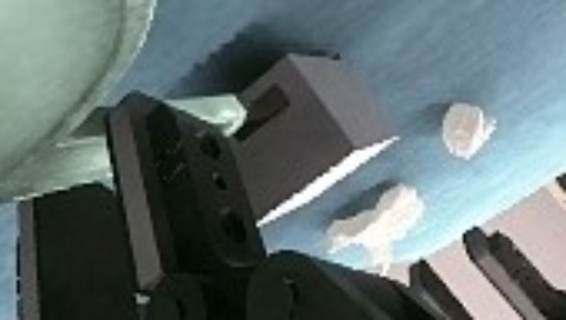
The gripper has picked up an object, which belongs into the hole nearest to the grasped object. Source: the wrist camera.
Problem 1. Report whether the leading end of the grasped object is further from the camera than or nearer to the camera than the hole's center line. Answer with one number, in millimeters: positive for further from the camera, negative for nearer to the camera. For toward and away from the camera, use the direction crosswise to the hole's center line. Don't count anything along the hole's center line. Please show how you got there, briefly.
Leading end at (227, 122), hole at (257, 113)
Gap along the axis ≈ 26.5 mm
Pushed straight in, it lands at (263, 117)
Its miss has a component of 5.7 px nearer to the camera
Scale that way ≈ 2.95 px/mm
Offset = 5.7 / 2.95 = 1.9 mm
So: -1.9
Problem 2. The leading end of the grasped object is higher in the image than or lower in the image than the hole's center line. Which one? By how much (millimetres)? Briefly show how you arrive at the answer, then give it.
Leading end at (227, 122), hole at (257, 113)
Gap along the axis ≈ 26.5 mm
Pushed straight in, it lands at (263, 117)
Its miss has a component of 4.8 px toward the bottom of the picture
Scale that way ≈ 3.22 px/mm
Offset = 4.8 / 3.22 = 1.5 mm
So: 1.5 mm lower
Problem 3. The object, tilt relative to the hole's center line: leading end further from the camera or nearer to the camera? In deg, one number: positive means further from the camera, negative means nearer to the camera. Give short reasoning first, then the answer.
If it were straight, the object would be seen about 26° from end-on
It's seen about 29° from end-on
Its rear end leans 29 - 26 = 3° further from the camera, so its leading end points nearer to the camera
So: -3
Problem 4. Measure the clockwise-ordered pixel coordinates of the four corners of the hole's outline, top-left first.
(225, 123), (276, 82), (291, 103), (238, 144)
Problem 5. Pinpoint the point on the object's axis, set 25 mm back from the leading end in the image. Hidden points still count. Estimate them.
(177, 131)
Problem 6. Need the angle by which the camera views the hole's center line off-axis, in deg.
23
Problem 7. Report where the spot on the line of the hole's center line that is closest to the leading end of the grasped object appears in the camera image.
(220, 117)
